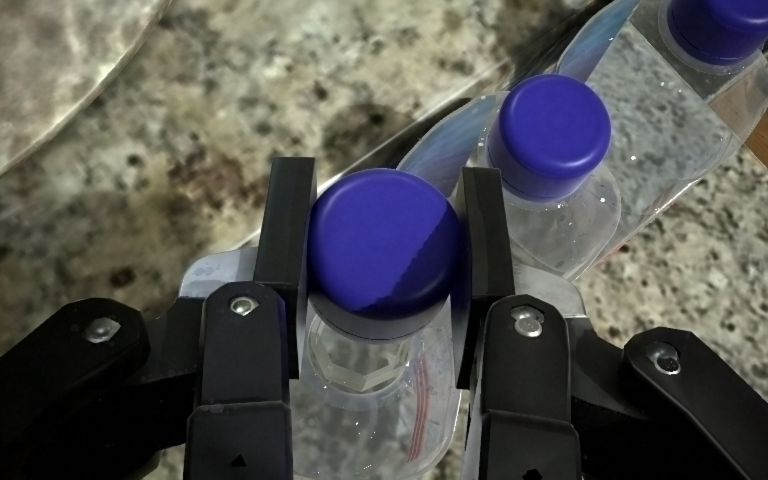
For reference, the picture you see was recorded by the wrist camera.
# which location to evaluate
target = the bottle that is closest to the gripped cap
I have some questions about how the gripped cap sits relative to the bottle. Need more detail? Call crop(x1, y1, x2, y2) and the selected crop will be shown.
crop(240, 120, 570, 450)
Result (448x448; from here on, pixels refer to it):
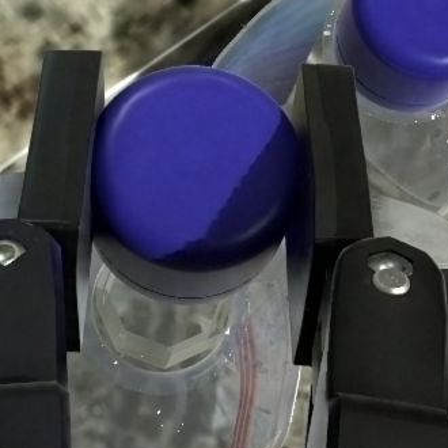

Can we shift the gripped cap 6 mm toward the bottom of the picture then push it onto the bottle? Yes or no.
No. Swing the gripped cap's upper end 4 degrees toward the bottom of the picture, pivoting on its lower end. Then make that move, and guide it straight on.

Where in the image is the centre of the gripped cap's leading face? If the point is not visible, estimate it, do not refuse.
[186, 208]

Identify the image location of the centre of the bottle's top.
[167, 284]

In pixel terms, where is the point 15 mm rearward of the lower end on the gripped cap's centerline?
[194, 171]

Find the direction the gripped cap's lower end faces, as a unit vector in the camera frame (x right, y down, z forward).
[-0.08, 0.37, 0.93]

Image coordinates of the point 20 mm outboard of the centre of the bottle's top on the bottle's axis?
[176, 258]

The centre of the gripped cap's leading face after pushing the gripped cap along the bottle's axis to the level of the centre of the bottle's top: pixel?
[172, 252]
